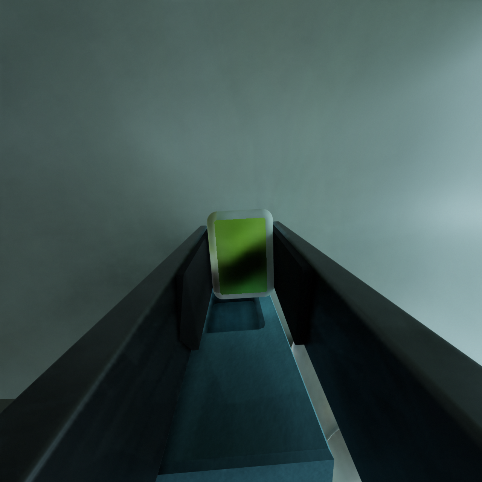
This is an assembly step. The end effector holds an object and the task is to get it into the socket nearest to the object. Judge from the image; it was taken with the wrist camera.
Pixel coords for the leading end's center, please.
(242, 276)
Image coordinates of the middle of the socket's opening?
(230, 294)
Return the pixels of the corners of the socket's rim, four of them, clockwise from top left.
(210, 275), (252, 272), (266, 328), (189, 334)
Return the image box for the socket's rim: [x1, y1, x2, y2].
[189, 272, 266, 334]
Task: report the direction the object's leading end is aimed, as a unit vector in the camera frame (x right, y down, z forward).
[0.06, 0.98, 0.18]
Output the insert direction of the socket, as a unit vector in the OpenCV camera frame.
[0.06, 0.98, 0.21]
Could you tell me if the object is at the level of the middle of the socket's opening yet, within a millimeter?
No
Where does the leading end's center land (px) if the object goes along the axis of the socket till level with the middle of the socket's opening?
(243, 289)
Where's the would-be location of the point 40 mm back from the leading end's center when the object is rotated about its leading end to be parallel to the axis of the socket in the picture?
(238, 215)
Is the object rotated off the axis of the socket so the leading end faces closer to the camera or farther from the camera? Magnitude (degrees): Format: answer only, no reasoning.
Closer, 1°
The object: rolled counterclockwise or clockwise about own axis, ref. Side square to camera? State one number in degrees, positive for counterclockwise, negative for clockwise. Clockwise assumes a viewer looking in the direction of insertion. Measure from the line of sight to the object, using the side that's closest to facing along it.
0
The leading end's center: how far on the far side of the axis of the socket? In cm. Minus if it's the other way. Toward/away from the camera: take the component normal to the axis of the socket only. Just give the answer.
0.45
